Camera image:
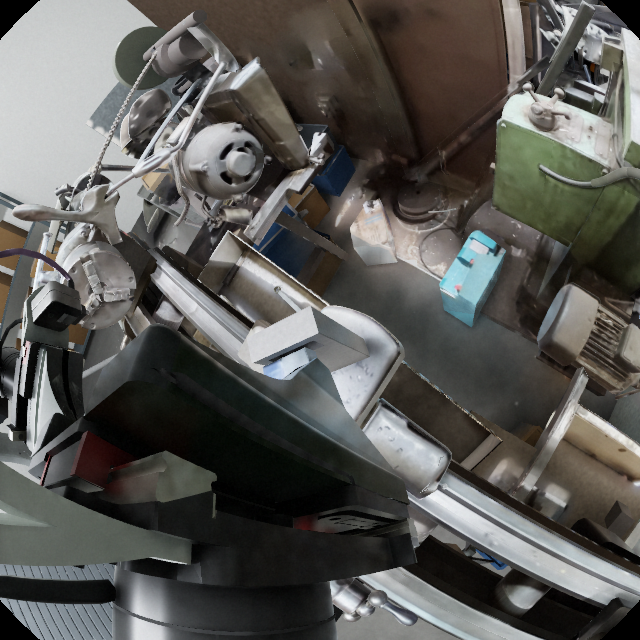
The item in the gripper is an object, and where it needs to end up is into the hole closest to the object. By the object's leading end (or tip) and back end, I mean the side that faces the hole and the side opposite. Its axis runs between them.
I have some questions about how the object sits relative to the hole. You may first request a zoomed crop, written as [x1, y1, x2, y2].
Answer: [210, 290, 330, 410]
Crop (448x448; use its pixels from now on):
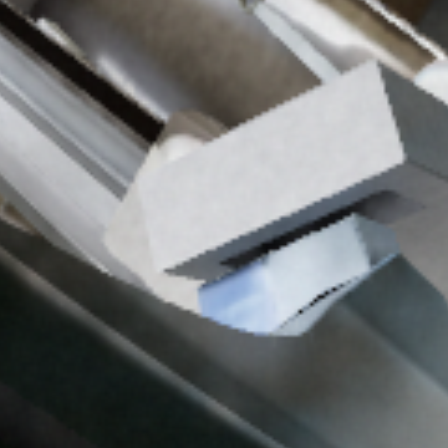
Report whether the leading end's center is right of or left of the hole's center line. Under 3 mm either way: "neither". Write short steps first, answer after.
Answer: Leading end at (294, 258), hole at (323, 235)
Gap along the axis ≈ 2.8 mm
Pushed straight in, it lands at (289, 241)
Its miss has a component of 33.9 px left
Scale that way ≈ 6.62 px/mm
Offset = 33.9 / 6.62 = 5.1 mm
So: left
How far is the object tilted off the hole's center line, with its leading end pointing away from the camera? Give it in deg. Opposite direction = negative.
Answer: 2
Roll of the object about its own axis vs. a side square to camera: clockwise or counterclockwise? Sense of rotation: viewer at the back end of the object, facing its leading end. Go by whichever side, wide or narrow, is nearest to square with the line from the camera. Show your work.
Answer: Across its leading end, its midline runs from (217, 292) to (375, 221)
Square to the camera, that would run from (201, 282) to (386, 233)
So it's rolled about 27° counterclockwise
So: counterclockwise
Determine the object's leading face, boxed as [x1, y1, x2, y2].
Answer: [191, 212, 396, 298]
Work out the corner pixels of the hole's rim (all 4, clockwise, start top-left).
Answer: (215, 263), (385, 188), (430, 206), (269, 275)
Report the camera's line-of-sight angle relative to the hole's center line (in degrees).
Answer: 72 degrees
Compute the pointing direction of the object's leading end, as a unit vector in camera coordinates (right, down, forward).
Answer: [-0.28, -0.86, 0.41]
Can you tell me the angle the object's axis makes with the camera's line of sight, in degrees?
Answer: 71 degrees
